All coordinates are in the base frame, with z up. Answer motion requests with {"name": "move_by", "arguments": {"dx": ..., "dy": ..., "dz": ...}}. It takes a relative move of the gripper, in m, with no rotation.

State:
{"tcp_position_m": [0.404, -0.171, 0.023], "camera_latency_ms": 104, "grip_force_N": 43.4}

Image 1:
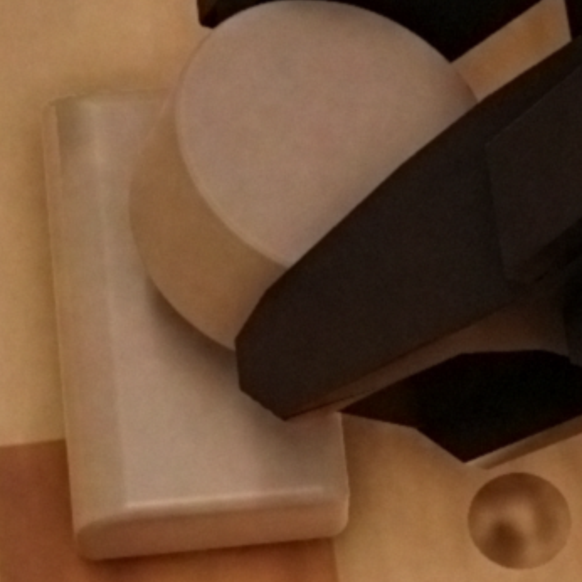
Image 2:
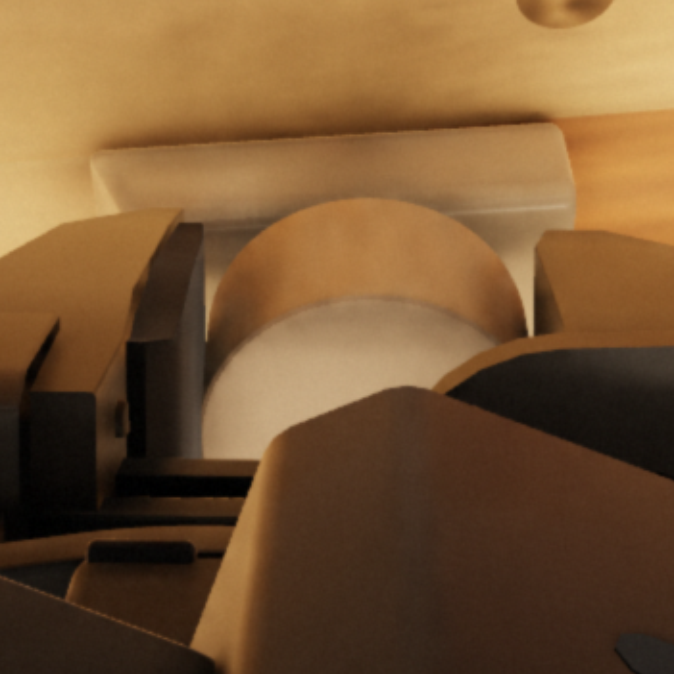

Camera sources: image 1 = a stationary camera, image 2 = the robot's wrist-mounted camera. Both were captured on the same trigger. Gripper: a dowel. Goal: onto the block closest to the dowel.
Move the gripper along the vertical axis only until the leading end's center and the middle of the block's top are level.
{"name": "move_by", "arguments": {"dx": 0.000, "dy": 0.000, "dz": -0.010}}
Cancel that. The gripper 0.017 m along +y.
{"name": "move_by", "arguments": {"dx": 0.000, "dy": 0.017, "dz": 0.000}}
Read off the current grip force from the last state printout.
43.4 N
